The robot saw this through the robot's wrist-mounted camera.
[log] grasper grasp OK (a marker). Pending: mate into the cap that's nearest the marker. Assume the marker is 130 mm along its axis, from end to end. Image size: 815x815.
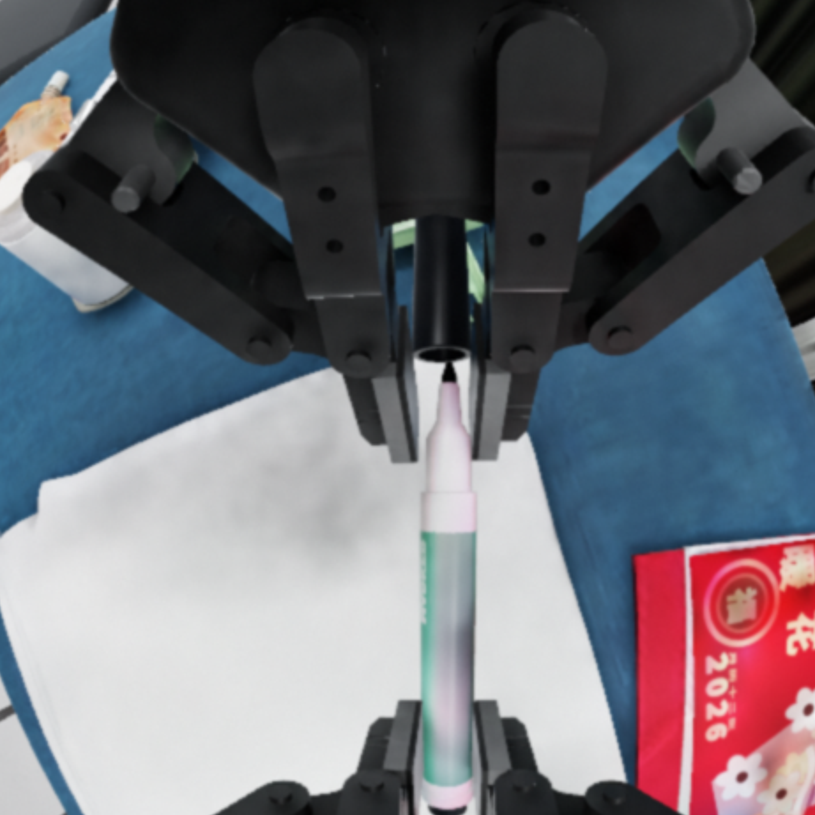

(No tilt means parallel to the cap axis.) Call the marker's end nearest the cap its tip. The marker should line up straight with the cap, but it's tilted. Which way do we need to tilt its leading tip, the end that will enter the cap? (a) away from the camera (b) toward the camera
a
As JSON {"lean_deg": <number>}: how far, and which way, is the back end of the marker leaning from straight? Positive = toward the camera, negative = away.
{"lean_deg": -3}
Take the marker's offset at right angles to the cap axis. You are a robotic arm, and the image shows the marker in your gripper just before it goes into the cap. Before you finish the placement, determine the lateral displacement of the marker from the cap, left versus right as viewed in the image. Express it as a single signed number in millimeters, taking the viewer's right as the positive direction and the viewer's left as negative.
+2 mm
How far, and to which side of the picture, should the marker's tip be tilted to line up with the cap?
2° to the left
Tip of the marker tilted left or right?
Right
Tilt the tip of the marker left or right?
Left
